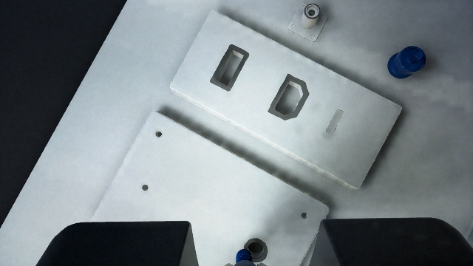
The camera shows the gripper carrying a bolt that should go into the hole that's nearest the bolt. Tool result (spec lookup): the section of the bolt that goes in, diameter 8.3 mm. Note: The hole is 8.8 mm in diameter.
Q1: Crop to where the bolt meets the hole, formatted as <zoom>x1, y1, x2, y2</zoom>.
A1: <zoom>200, 166, 300, 266</zoom>
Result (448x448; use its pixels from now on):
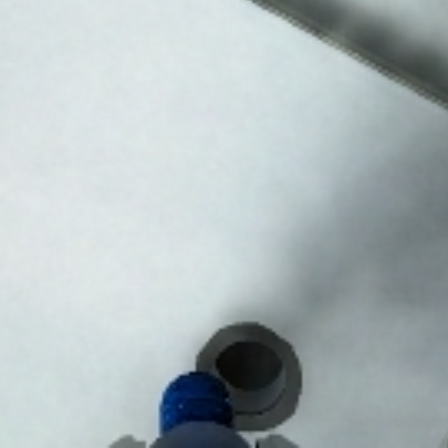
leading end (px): [196, 404]
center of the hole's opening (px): [248, 378]
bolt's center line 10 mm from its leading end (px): [198, 440]
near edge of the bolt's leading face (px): [199, 369]
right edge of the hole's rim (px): [285, 382]
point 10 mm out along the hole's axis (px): [247, 404]
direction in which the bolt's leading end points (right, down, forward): [0.00, -0.03, 1.00]
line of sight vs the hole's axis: 16°
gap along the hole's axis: 4.2 mm
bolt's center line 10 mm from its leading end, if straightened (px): [192, 433]
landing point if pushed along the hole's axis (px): [198, 393]
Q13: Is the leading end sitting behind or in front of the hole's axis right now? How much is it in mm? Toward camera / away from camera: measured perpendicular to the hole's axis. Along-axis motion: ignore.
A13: behind, 2.4 mm
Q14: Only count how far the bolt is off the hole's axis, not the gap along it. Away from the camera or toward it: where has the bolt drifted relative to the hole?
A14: Away from it
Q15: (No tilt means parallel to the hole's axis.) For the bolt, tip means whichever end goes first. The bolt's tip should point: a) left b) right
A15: b
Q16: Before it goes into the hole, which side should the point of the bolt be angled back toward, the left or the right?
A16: It should be angled back toward the right.
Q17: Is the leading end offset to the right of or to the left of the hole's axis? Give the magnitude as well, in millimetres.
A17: left, 5.7 mm
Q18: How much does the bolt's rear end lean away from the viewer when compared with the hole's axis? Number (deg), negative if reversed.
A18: 4
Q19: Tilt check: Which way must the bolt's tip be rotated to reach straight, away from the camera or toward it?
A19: The tip must be rotated 4° away from the camera.
